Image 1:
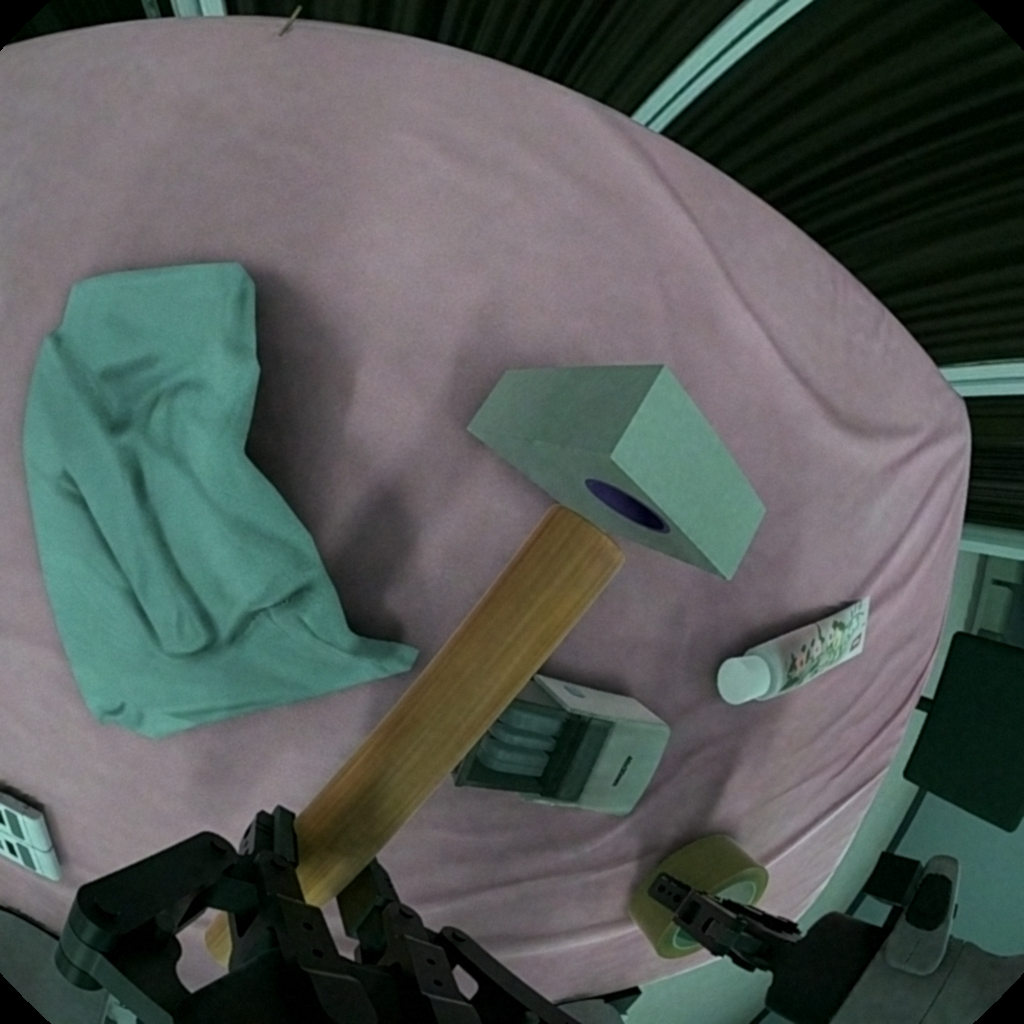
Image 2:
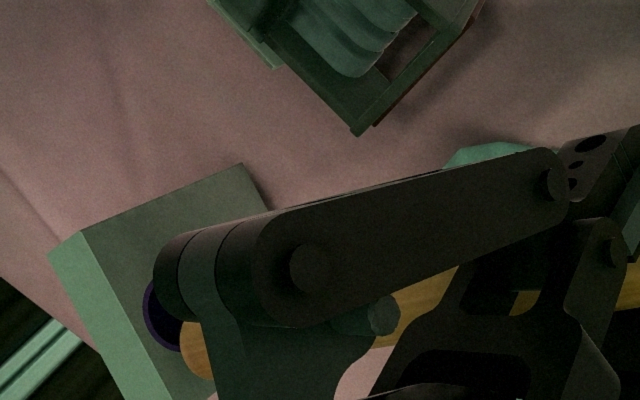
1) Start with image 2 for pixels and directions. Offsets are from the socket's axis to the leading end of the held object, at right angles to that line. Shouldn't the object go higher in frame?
Yes

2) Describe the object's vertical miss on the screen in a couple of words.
Too far down

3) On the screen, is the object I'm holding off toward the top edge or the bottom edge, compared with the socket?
bottom

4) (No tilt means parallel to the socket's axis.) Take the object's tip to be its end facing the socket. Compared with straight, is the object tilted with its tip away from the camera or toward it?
It's tilted with its tip toward the camera.

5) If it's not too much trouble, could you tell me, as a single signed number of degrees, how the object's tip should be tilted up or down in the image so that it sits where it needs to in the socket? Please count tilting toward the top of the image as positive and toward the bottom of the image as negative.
-4°

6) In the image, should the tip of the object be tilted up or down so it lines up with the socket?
down

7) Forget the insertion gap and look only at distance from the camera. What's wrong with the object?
Too close to the camera.
